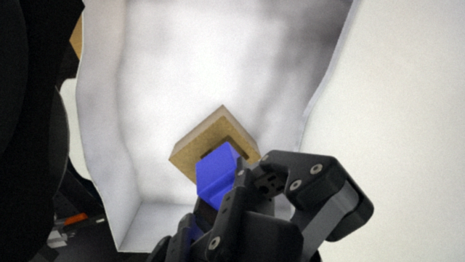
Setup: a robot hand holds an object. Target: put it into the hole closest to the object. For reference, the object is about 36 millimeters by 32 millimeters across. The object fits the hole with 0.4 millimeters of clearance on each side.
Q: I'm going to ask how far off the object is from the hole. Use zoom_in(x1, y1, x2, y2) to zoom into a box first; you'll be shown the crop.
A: zoom_in(160, 120, 260, 220)
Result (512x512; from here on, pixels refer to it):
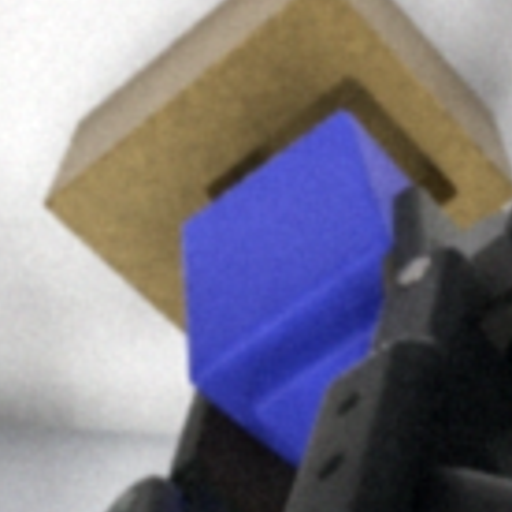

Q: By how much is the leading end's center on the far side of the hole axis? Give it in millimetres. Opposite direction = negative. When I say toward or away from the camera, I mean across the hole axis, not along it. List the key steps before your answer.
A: Leading end at (314, 221), hole at (332, 191)
Gap along the axis ≈ 15.3 mm
Pushed straight in, it lands at (314, 180)
Its miss has a component of 11.9 px nearer to the camera
Scale that way ≈ 4.72 px/mm
Offset = 11.9 / 4.72 = 2.5 mm
Answer: -2.5

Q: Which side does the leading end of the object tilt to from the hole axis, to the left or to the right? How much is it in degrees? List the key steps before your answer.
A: Leading end at (314, 221)
30 mm back along its center line: (339, 334)
If it were straight, that would be at (315, 322)
The difference has a component of 24.2 px to the right
At about 6.54 px/mm, that's 24.2 / 6.54 = 3.7 mm
Its rear end leans asin(3.7 / 30) = 7° that way, so its leading end points to the left
Answer: 7° left

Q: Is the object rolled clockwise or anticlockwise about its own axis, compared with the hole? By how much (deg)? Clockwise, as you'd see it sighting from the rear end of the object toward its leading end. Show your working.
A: Across its leading end, its midline runs from (234, 278) to (396, 163)
Matched to the hole, that would run from (238, 282) to (392, 159)
So it's rolled about 4° clockwise
Answer: 4° clockwise

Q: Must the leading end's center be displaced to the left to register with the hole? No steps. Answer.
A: no

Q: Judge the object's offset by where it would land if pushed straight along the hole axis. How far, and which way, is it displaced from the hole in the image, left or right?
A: 3.3 mm left

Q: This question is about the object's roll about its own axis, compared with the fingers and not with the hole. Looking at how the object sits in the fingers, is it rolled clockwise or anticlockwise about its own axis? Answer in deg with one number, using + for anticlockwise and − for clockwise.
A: -4

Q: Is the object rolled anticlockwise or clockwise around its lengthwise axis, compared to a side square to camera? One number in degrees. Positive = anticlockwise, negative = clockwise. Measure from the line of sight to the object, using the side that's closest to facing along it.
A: 27

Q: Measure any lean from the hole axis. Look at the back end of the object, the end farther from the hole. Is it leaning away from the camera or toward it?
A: Away

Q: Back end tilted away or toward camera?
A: away
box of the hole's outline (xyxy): [201, 72, 461, 302]
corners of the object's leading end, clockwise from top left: (176, 223), (343, 102), (446, 220), (288, 329)
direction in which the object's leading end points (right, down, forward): [-0.17, -0.45, 0.88]
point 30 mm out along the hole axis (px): (335, 279)
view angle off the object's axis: 36°
